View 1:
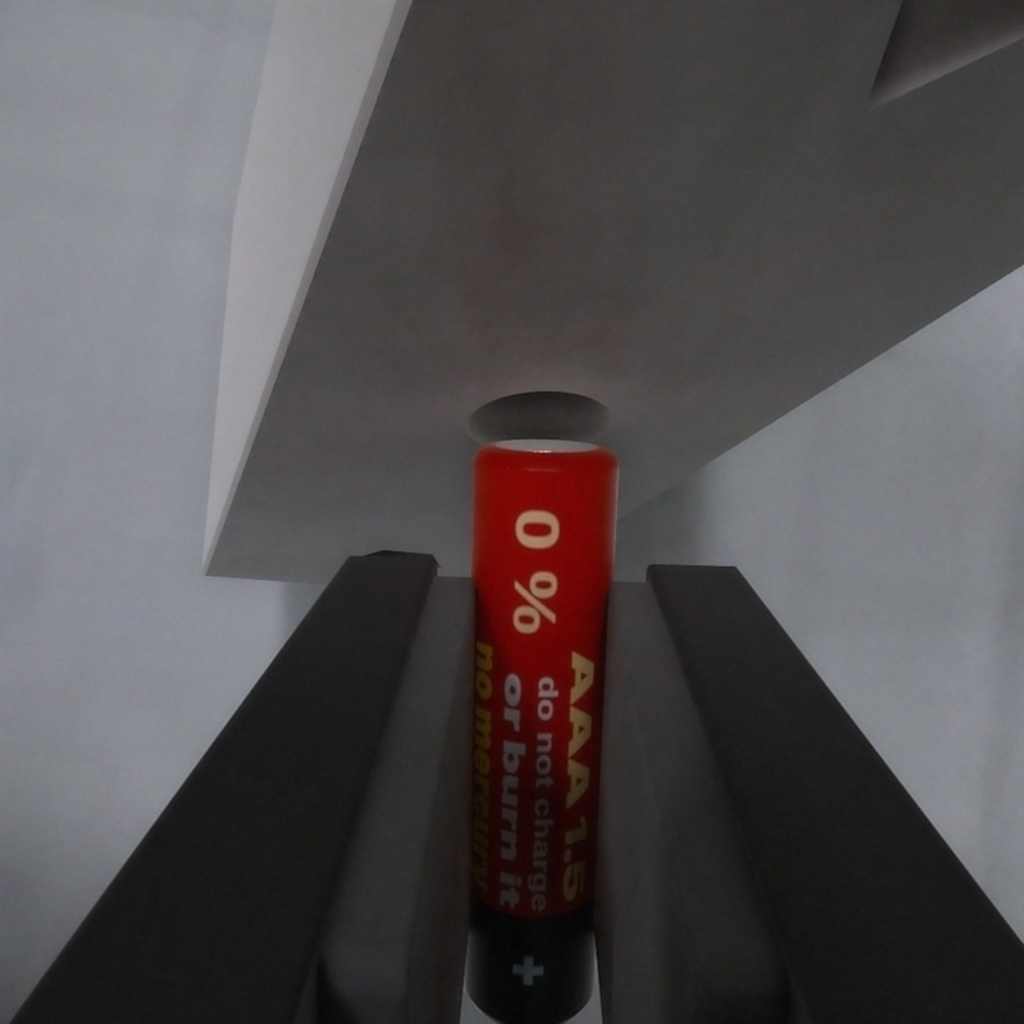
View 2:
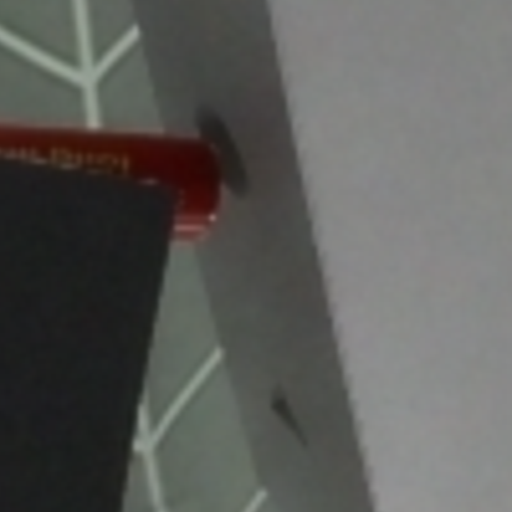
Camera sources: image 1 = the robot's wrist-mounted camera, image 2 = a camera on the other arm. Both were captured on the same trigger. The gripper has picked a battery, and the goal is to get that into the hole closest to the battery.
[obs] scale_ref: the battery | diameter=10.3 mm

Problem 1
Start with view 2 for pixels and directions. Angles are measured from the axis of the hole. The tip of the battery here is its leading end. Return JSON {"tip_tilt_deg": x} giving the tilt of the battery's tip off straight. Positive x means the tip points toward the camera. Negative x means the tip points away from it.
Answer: {"tip_tilt_deg": -13}
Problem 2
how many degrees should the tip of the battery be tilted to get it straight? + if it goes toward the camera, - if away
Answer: +13°
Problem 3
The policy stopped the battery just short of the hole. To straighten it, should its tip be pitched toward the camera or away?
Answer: Its tip should be pitched toward the camera.
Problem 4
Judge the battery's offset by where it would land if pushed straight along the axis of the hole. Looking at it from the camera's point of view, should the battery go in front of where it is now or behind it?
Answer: front
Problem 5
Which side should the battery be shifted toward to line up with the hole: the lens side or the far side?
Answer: the lens side
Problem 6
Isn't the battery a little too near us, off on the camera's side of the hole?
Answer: No
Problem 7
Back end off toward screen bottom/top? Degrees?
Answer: Toward screen top, 28°
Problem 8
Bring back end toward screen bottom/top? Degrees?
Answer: Toward screen bottom, 28°
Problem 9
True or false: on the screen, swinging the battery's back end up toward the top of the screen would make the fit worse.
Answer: True
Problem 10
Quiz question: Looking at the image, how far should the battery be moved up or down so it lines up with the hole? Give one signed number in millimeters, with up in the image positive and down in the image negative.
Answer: +3 mm
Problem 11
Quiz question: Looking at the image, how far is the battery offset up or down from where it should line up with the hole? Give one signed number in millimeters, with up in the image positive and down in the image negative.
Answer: -3 mm
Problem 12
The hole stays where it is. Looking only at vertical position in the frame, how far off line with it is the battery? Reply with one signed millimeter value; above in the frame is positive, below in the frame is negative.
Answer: -3 mm
